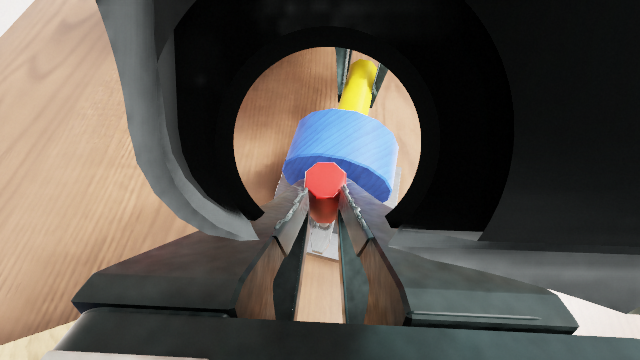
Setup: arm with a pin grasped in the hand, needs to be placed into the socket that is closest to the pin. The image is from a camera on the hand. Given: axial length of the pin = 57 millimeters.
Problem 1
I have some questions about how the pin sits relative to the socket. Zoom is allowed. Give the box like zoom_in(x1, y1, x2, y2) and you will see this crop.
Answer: zoom_in(270, 170, 370, 270)
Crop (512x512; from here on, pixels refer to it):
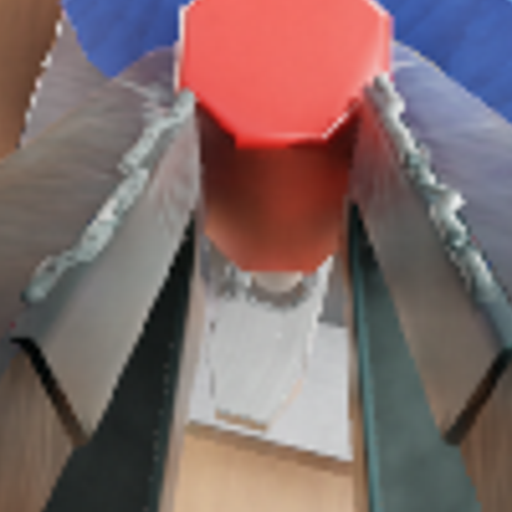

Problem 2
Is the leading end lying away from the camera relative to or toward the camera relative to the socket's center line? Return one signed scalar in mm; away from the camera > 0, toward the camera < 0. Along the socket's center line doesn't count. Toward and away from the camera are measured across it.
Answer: -2.7
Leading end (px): [276, 282]
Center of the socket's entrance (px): [276, 272]
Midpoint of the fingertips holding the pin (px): [282, 107]
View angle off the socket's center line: 17 degrees
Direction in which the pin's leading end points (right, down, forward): [0.00, 0.45, 0.89]
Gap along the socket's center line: 4.9 mm
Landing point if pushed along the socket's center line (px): [275, 295]
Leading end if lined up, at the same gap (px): [277, 259]
